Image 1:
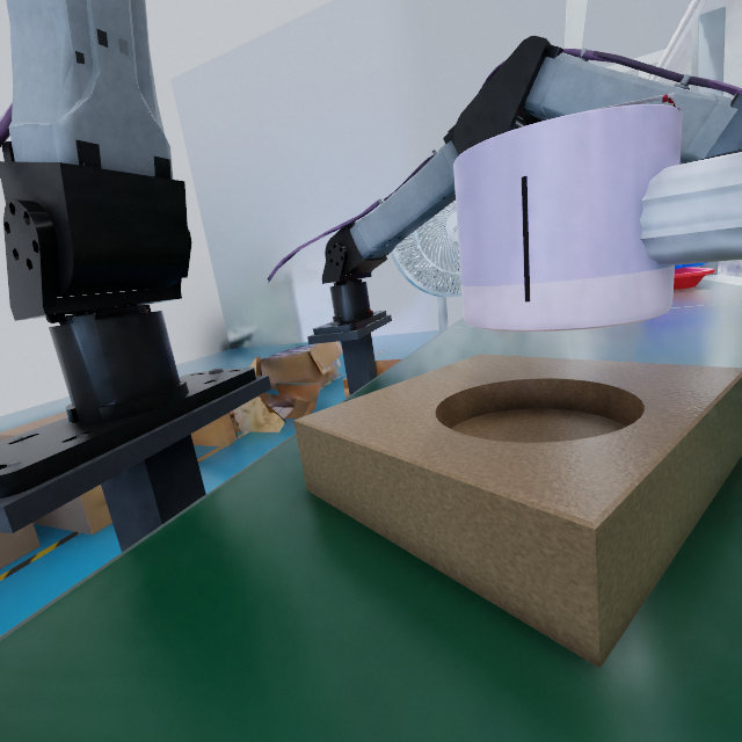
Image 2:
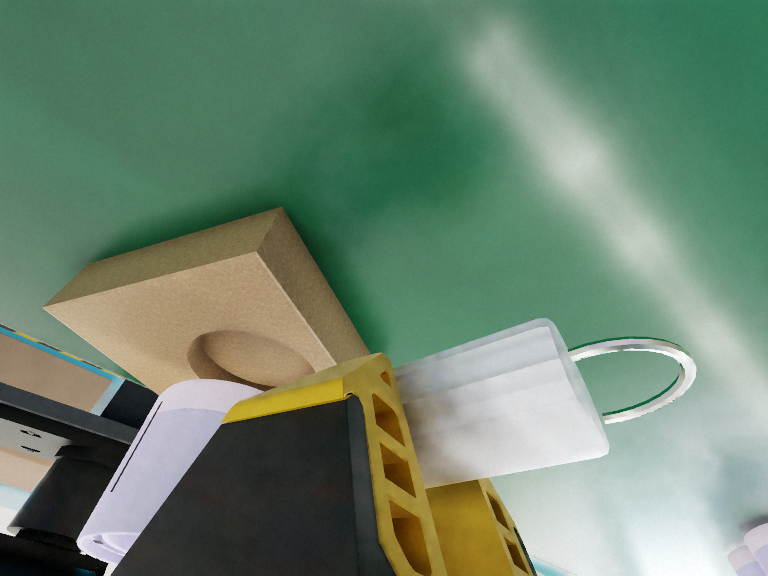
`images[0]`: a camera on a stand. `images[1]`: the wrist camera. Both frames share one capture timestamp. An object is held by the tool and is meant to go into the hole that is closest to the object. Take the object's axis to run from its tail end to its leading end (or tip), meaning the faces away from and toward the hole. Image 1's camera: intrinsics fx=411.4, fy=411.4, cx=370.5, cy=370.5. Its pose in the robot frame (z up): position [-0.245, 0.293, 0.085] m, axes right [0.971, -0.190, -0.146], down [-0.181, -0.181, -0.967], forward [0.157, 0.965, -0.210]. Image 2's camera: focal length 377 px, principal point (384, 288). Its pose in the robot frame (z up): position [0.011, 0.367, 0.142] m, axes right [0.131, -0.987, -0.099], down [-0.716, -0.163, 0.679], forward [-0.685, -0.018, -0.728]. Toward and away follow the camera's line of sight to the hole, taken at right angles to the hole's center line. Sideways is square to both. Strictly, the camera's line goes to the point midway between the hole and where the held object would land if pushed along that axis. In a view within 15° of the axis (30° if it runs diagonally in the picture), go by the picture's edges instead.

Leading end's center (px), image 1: (557, 315)
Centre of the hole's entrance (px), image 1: (530, 404)
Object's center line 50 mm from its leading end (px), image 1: (556, 159)
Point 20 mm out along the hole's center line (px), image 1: (527, 350)
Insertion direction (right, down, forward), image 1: [0.15, 0.97, 0.21]
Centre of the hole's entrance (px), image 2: (253, 373)
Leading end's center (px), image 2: (233, 418)
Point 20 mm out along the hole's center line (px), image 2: (239, 407)
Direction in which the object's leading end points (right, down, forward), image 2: [0.06, -0.67, 0.74]
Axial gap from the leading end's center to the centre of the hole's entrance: 30.8 mm
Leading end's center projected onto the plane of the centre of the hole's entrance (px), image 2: (257, 362)
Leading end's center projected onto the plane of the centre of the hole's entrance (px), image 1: (562, 400)
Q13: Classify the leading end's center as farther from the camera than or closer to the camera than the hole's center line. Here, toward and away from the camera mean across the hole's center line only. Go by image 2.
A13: Closer
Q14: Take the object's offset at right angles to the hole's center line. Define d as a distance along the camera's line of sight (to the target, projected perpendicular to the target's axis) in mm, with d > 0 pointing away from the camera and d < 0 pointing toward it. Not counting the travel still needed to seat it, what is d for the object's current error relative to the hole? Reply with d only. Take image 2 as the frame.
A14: -11.2
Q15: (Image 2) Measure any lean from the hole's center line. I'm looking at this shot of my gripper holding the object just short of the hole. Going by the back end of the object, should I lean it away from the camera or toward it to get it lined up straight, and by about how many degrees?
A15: Away from the camera, 2°
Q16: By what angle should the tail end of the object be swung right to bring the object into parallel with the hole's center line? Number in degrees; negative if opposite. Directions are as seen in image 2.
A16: -1
